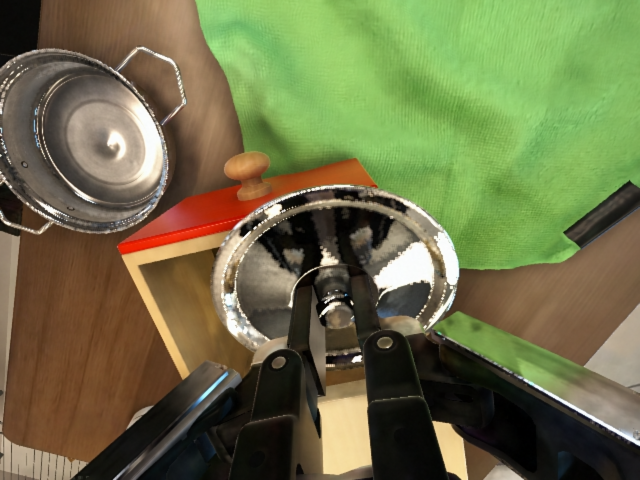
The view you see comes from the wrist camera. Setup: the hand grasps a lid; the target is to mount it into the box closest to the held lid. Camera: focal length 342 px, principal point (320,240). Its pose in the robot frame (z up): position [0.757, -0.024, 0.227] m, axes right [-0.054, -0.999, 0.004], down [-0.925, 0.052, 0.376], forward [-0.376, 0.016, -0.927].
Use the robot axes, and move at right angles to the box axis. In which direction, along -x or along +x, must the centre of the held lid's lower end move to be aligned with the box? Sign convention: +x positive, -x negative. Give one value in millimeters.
-35.2
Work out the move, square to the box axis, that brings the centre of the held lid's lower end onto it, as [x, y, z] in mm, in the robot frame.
[-35.2, 24.5, 0.0]
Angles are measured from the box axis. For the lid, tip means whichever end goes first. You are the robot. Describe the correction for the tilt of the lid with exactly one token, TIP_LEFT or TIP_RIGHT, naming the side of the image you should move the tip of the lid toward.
TIP_RIGHT
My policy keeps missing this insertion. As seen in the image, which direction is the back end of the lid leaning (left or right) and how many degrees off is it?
Right, 3 degrees
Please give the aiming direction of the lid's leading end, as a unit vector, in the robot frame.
[0.22, 0.03, -0.97]
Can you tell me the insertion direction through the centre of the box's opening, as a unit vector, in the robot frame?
[0.00, 0.00, -1.00]
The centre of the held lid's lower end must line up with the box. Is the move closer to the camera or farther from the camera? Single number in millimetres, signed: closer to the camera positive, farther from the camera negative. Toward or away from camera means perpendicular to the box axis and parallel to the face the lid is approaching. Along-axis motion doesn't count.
-37.6
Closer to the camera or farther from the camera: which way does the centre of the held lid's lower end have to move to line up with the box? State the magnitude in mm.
Farther, 37.6 mm
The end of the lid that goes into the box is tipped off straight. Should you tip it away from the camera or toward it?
away
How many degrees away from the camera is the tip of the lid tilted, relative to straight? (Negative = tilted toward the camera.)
-13°
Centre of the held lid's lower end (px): (334,291)
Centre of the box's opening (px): (285,345)
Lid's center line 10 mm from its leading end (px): (336,309)
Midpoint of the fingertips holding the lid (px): (336,302)
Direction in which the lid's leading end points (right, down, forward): [-0.04, -0.57, 0.82]
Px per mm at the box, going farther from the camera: 1.7
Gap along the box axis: 11.5 mm
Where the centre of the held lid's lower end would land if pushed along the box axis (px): (333,278)
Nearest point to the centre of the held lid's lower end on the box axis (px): (283,362)
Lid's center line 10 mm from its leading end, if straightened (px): (335,305)
